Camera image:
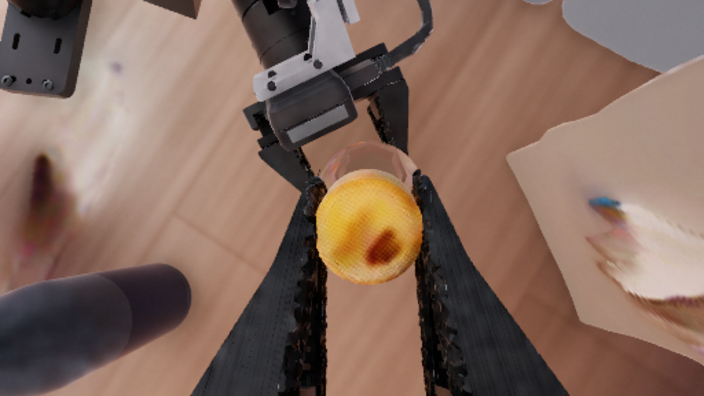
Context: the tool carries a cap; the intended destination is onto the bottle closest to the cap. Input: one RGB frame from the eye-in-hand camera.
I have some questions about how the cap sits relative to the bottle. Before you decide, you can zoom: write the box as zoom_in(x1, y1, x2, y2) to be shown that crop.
zoom_in(240, 90, 540, 390)
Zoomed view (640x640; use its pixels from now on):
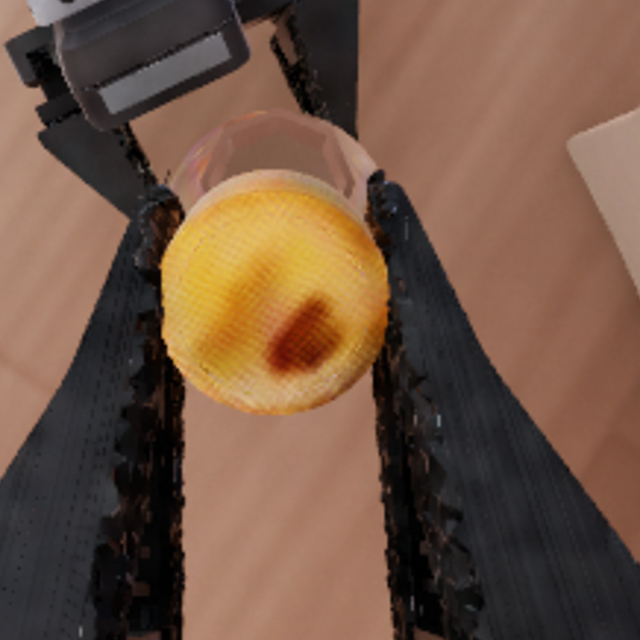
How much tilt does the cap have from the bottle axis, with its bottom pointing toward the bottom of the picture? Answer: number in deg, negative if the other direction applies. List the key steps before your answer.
Bottom at (273, 269)
10 mm back along its center line: (272, 288)
If it were straight, that would be at (273, 267)
The difference has a component of 21.0 px toward the bottom of the picture
At about 6.94 px/mm, that's 21.0 / 6.94 = 3.0 mm
Its back end leans asin(3.0 / 10) = 17° that way, so its bottom points toward the top of the picture
Answer: -17
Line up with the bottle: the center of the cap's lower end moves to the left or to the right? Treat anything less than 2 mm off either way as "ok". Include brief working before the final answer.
Bottom at (273, 269), bottle at (277, 182)
Gap along the axis ≈ 10.6 mm
Pushed straight on, it lands at (273, 271)
Its miss has a component of 3.7 px to the left
Scale that way ≈ 5.84 px/mm
Offset = 3.7 / 5.84 = 0.6 mm
Answer: ok
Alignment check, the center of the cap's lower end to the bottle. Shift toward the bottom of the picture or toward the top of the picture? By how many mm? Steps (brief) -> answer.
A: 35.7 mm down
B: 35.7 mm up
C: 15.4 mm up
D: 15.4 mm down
Bottom at (273, 269), bottle at (277, 182)
Gap along the axis ≈ 10.6 mm
Pushed straight on, it lands at (273, 271)
Its miss has a component of 89.2 px toward the bottom of the picture
Scale that way ≈ 5.79 px/mm
Offset = 89.2 / 5.79 = 15.4 mm
Answer: C
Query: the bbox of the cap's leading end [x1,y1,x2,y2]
[172, 169, 376, 364]
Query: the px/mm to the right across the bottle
5.8
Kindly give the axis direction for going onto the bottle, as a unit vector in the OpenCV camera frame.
[0.05, 0.08, 1.00]
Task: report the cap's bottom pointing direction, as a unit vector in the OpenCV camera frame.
[0.06, -0.22, 0.97]
